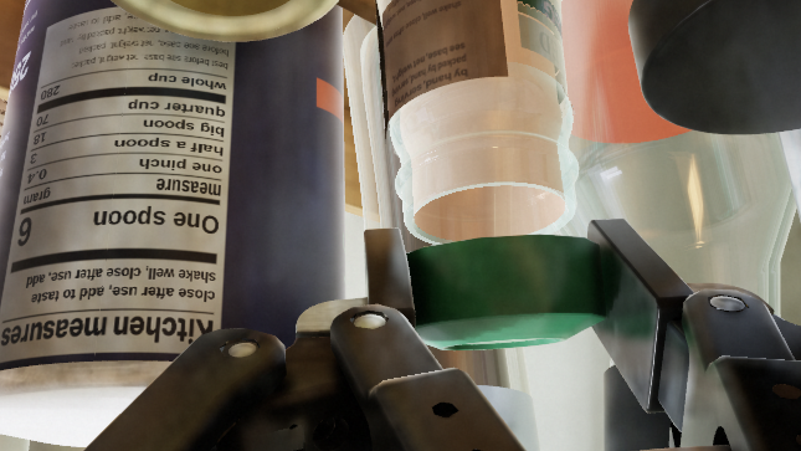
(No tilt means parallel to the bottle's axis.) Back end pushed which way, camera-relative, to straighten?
Toward the camera.
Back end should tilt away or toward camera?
toward
